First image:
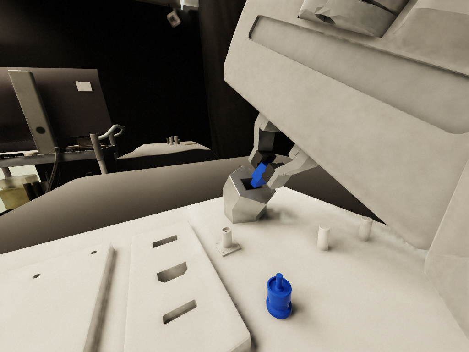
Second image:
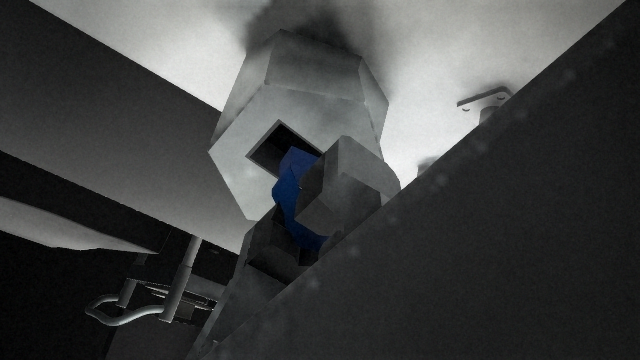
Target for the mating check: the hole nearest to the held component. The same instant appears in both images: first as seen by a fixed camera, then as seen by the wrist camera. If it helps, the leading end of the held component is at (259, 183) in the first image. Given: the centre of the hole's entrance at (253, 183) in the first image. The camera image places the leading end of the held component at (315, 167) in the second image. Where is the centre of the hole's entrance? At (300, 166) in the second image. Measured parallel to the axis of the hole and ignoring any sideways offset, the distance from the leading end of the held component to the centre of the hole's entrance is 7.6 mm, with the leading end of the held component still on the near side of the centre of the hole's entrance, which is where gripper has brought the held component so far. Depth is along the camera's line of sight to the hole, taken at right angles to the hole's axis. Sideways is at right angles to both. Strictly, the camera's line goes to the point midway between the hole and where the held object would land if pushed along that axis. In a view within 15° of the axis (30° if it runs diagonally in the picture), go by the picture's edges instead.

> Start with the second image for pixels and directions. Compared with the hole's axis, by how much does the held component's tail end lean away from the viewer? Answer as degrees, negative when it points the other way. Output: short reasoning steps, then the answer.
If it were straight, the held component would be seen about 33° from end-on
It's seen about 40° from end-on
Its tail end leans 40 - 33 = 7° away from the viewer, so its leading end points toward the viewer
Answer: +7
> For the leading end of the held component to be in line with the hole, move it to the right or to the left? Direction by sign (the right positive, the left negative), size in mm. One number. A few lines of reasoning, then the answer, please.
Leading end at (315, 167), hole at (300, 166)
Gap along the axis ≈ 7.6 mm
Pushed straight in, it lands at (315, 153)
Its miss has a component of 15.0 px to the right
Scale that way ≈ 3.5 px/mm
Offset = 15.0 / 3.5 = 4.3 mm
Answer: -4.3
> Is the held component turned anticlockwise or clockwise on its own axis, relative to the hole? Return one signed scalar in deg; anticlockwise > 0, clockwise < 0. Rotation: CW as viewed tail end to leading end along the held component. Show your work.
Across its leading end, its midline runs from (285, 154) to (344, 179)
Matched to the hole, that would run from (288, 150) to (340, 183)
So it's rolled about 10° anticlockwise
Answer: +10
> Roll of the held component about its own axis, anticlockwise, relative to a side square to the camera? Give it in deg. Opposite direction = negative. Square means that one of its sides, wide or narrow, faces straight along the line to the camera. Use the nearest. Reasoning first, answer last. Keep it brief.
Across its leading end, its midline runs from (285, 154) to (344, 179)
Square to the camera, that would run from (281, 170) to (349, 164)
So it's rolled about 35° clockwise
Answer: -35
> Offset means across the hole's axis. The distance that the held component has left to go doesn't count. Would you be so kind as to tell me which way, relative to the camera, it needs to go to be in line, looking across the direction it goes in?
Away from the camera
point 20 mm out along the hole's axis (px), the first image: (262, 169)
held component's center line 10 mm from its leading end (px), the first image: (262, 176)
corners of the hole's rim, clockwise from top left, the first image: (240, 179), (259, 177), (266, 187), (246, 190)
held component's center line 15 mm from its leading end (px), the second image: (319, 207)
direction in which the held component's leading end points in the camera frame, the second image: [-0.07, -0.66, 0.75]
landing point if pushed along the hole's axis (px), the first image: (255, 187)
